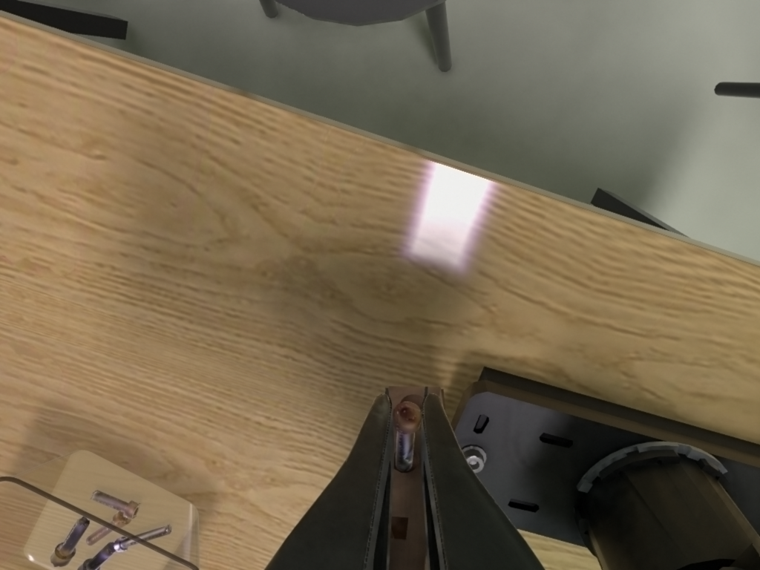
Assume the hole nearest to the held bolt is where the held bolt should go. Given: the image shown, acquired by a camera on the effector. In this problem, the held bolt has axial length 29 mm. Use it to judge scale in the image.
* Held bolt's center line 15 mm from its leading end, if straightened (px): [397, 438]
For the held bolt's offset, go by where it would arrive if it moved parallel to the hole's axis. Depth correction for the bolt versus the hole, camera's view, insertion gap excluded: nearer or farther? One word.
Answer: farther
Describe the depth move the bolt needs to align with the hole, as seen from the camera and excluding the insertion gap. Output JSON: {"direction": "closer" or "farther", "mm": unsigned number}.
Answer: {"direction": "farther", "mm": 3}
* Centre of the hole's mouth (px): [405, 460]
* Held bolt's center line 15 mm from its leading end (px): [405, 438]
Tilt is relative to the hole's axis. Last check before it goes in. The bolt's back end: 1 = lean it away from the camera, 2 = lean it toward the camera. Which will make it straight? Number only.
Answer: 1
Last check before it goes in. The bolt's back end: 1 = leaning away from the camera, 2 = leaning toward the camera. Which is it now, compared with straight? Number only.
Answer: 2
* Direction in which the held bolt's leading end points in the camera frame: [0.00, 0.76, 0.64]
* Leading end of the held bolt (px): [403, 464]
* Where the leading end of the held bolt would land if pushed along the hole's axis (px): [404, 468]
